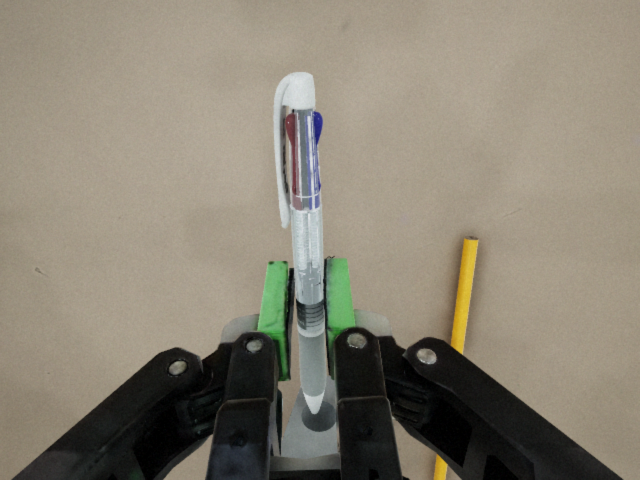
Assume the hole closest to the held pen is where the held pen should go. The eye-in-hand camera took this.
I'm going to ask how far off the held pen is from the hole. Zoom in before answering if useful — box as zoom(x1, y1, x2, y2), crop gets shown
zoom(260, 340, 380, 460)
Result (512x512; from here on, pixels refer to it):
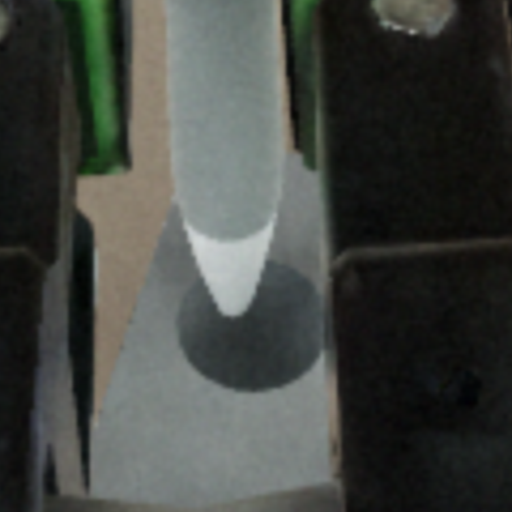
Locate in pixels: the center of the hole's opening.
[252, 322]
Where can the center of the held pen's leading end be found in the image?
[233, 303]
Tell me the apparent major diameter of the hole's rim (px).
152 px
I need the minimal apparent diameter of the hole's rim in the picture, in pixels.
133 px
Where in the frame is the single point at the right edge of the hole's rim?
[329, 321]
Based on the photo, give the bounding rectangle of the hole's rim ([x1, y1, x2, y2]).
[176, 258, 328, 391]
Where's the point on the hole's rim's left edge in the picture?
[176, 324]
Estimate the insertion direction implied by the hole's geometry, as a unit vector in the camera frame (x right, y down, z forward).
[0.00, 0.85, 0.52]
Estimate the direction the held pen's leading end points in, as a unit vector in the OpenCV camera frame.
[0.02, 0.85, 0.52]
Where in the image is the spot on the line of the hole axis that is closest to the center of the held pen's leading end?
[252, 316]
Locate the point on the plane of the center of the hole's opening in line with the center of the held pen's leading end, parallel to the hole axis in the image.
[233, 309]
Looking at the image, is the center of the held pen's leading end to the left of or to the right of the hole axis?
left
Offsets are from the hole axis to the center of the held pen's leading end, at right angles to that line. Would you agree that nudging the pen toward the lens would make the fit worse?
No
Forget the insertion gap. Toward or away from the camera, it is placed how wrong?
Too far away from the camera
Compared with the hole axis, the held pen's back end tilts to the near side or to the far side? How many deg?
0°
